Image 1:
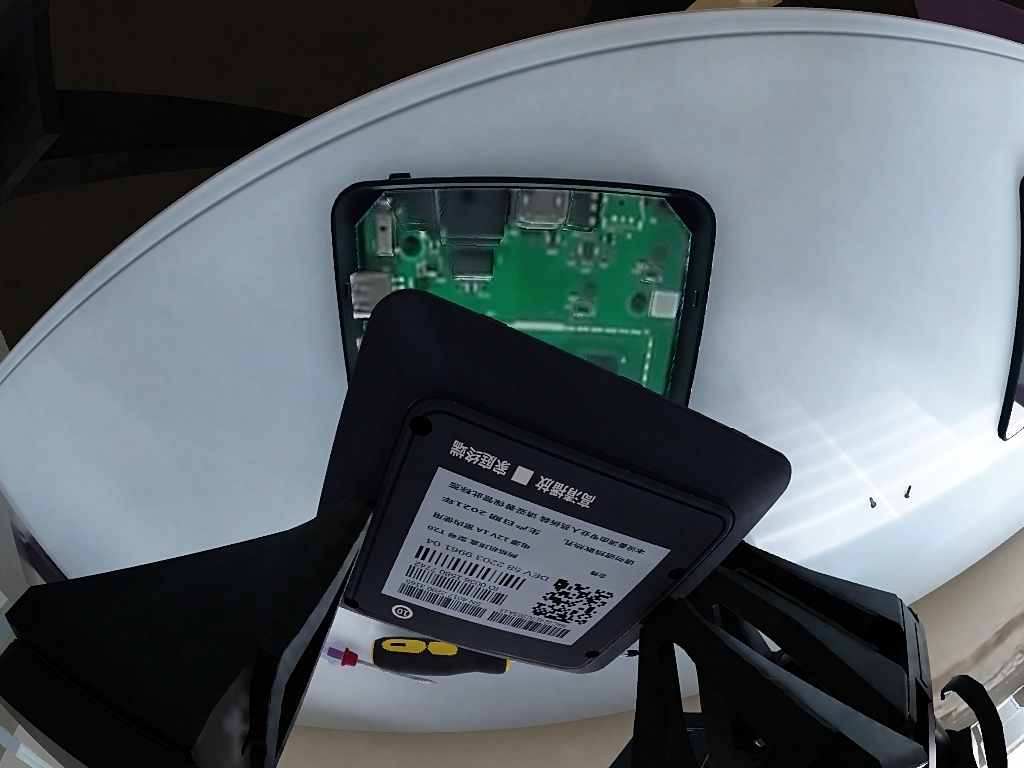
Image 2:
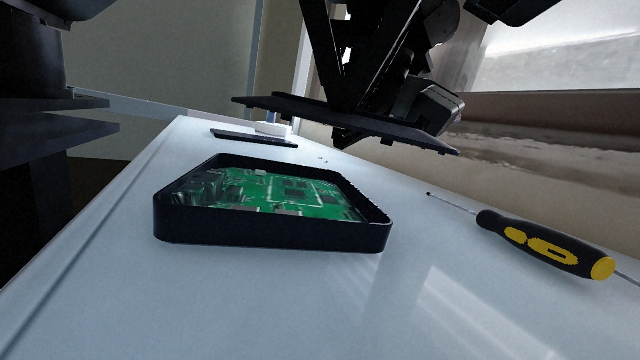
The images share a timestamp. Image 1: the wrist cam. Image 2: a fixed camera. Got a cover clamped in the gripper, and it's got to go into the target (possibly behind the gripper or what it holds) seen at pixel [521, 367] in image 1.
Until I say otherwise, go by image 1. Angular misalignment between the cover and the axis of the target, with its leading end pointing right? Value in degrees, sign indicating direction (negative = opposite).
2
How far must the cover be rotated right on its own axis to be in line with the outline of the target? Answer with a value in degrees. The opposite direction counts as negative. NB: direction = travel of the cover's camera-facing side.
-23
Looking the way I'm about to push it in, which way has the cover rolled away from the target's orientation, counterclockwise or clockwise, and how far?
Clockwise, 23°.
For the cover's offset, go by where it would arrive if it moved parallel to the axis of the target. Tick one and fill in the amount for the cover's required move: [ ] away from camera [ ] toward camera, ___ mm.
Toward camera, 33.1 mm
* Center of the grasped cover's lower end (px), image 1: (523, 542)
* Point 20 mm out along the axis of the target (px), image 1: (522, 398)
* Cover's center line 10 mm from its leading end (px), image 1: (522, 571)
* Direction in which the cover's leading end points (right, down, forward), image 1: [0.04, -0.45, 0.89]
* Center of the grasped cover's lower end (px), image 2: (343, 131)
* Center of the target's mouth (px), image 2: (285, 179)
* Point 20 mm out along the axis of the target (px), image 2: (290, 150)
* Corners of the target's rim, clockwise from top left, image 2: (146, 201), (220, 152), (336, 170), (397, 225)
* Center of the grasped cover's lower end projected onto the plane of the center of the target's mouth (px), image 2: (330, 185)
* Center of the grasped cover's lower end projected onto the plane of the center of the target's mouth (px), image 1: (521, 458)
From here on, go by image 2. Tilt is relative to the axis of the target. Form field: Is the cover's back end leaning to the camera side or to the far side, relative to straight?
The back end leans 2° to the camera side.
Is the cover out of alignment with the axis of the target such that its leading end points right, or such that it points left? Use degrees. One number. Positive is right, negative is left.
-1
